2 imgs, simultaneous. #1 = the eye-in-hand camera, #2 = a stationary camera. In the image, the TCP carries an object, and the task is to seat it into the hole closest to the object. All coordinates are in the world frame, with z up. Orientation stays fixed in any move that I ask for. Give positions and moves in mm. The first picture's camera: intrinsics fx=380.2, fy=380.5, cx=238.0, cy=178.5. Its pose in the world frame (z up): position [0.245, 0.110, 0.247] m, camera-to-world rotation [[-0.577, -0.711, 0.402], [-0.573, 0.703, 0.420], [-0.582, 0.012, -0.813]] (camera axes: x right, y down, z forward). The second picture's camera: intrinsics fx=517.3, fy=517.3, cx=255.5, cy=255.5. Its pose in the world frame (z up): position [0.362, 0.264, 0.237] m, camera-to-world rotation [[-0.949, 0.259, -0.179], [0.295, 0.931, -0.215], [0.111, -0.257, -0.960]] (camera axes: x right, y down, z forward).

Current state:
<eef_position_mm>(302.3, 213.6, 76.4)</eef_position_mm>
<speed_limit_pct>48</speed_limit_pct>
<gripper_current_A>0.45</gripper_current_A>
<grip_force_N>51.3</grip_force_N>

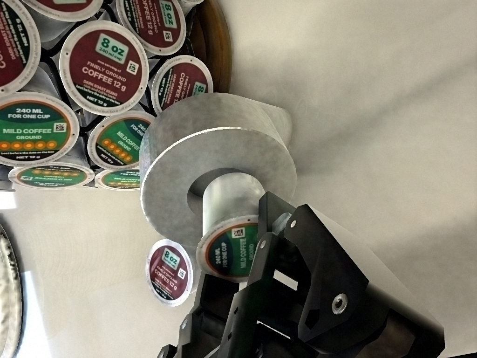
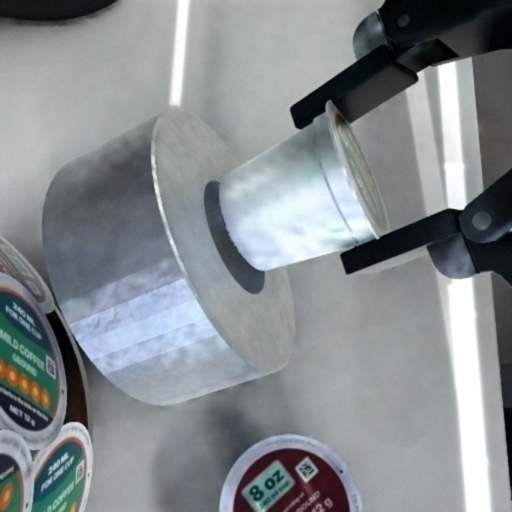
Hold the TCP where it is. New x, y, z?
(302.3, 213.6, 76.4)

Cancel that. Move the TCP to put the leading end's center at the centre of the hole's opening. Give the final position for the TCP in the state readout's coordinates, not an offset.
(306.4, 218.3, 79.5)
